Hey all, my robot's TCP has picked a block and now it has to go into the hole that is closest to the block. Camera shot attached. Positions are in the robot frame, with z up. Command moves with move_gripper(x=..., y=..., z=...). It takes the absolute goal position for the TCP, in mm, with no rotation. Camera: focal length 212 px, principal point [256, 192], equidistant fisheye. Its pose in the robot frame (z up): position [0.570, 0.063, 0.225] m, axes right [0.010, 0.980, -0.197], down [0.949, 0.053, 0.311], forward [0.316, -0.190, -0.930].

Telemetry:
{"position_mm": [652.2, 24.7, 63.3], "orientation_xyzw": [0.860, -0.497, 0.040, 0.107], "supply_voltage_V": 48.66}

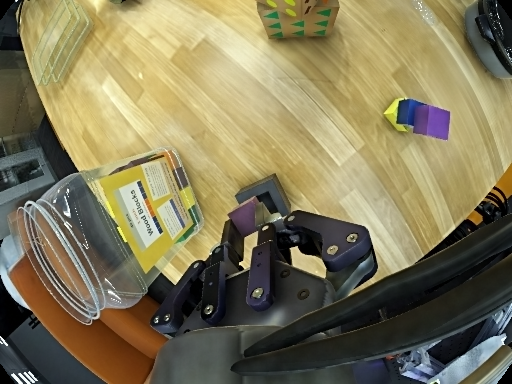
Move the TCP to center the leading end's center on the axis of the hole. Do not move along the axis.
move_gripper(x=655.9, y=31.7, z=63.3)
